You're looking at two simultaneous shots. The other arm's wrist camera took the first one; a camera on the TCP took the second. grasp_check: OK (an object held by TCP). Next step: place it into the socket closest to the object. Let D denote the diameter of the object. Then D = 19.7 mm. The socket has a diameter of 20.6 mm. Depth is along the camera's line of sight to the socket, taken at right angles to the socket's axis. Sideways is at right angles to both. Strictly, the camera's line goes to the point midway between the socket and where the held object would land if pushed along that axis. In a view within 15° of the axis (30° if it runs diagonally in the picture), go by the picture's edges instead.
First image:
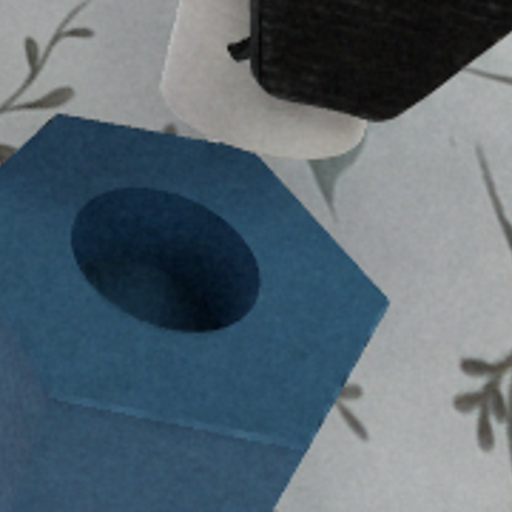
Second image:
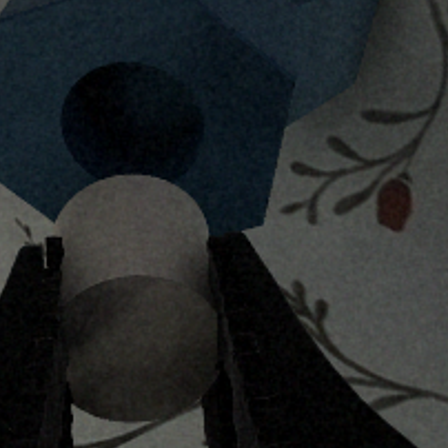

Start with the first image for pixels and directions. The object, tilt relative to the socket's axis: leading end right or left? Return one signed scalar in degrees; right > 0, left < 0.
6

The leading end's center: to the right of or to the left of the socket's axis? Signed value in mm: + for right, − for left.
3.3

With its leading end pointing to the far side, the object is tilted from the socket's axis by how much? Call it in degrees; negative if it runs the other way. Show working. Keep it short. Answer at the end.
Leading end at [259, 106]
10 mm back along its center line: [282, 18]
If it were straight, that would be at [291, 28]
The difference has a component of 8.3 px to the far side
At about 5.42 px/mm, that's 8.3 / 5.42 = 1.5 mm
Its tail end leans asin(1.5 / 10) = 9° that way, so its leading end points to the near side
So: -9

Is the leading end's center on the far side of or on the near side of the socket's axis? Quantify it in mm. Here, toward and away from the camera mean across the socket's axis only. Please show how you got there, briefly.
The first image: leading end at [259, 106], socket at [164, 255]
The second image: leading end at [130, 242], socket at [131, 127]
Let g be the gap along the axis, d the offset away from the first image's camera, and s the offset to the right in the first image
s ≈ 3.3 mm
In the first image it looks 17.6 mm out along the axis: 0.72 g + 0.69 d - 0.01 s = 17.6
In the second image it looks 4.2 mm across the axis (right is positive): 0.98 d - 0.2 s = 4.2
Solving: g = 19.7 mm, d = 5.0 mm
So: 5.0 mm to the far side
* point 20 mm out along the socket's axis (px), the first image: [217, 119]
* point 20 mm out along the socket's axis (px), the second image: [106, 206]
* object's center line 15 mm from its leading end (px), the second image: [134, 319]
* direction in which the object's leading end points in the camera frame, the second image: [-0.07, -0.35, 0.94]
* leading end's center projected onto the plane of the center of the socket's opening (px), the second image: [152, 160]
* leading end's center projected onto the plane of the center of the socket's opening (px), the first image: [204, 239]
